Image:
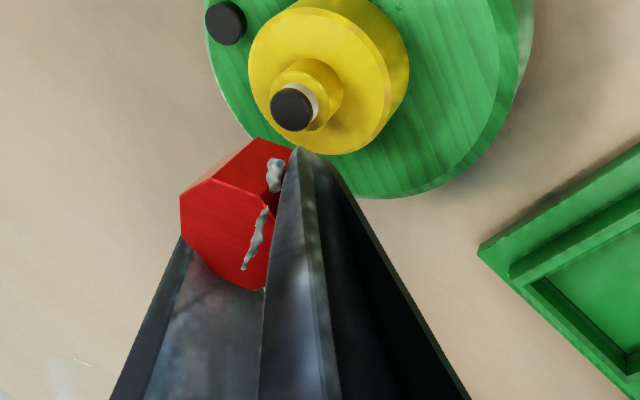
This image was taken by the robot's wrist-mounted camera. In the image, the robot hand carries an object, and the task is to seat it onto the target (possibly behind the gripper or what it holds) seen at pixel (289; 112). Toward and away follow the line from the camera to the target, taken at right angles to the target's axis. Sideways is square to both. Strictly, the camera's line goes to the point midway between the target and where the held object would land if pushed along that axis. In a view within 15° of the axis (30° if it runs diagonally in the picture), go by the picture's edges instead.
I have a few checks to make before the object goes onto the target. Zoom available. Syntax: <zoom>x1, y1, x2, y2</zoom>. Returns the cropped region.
<zoom>160, 60, 400, 300</zoom>
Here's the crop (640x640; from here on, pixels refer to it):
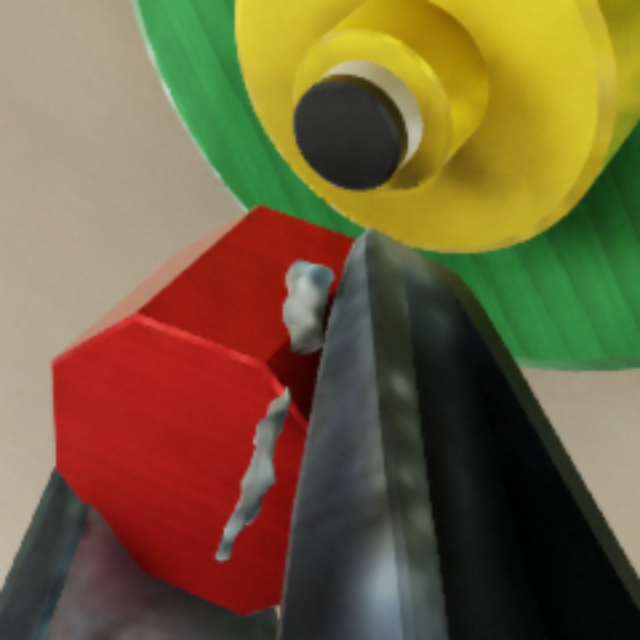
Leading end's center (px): [310, 349]
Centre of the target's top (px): [344, 139]
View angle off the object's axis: 44°
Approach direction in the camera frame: [0.40, -0.53, 0.75]
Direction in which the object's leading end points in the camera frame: [0.42, -0.51, 0.75]
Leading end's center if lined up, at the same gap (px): [280, 199]
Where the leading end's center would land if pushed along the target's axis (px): [368, 283]
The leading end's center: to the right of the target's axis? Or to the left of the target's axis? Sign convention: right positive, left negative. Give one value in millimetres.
8.0
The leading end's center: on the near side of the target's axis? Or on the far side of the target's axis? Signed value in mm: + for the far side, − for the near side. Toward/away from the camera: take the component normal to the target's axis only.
7.6
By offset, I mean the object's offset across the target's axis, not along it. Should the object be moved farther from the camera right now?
No
